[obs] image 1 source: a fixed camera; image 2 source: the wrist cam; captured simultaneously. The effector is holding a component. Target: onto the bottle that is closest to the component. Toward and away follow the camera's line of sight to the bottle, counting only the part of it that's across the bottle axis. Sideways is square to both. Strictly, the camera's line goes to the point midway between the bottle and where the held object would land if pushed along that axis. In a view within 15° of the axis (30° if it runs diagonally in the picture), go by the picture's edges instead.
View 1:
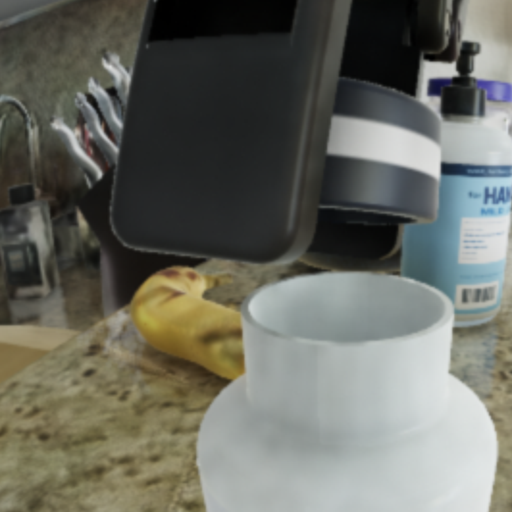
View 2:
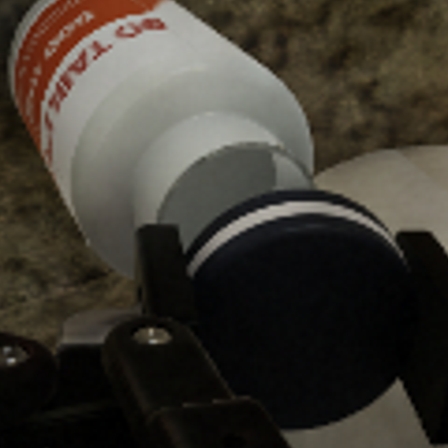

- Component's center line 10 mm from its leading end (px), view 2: (298,323)
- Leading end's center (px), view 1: (290,214)
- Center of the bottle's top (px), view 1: (347,302)
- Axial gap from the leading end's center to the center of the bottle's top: 13.7 mm
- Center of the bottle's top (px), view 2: (239,224)

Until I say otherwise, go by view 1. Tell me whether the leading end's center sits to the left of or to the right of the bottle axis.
Left

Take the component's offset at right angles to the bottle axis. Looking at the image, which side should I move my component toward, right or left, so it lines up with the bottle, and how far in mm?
Right, 8.1 mm
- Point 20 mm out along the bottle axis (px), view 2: (284,276)

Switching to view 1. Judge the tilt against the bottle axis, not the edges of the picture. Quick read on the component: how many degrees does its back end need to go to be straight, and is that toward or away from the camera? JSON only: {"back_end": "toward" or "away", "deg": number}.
{"back_end": "toward", "deg": 14}

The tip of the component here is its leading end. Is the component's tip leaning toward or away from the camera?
It's leaning toward the camera.

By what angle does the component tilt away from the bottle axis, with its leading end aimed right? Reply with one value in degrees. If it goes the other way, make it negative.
-4

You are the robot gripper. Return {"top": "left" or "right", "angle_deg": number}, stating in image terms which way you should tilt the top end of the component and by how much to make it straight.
{"top": "left", "angle_deg": 4}
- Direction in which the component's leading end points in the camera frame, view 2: [-0.01, -0.27, 0.96]
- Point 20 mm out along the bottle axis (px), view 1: (349,167)

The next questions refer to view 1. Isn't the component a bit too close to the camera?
Yes
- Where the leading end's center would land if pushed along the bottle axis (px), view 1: (292,307)
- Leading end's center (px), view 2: (289,292)
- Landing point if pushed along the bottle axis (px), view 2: (258,256)
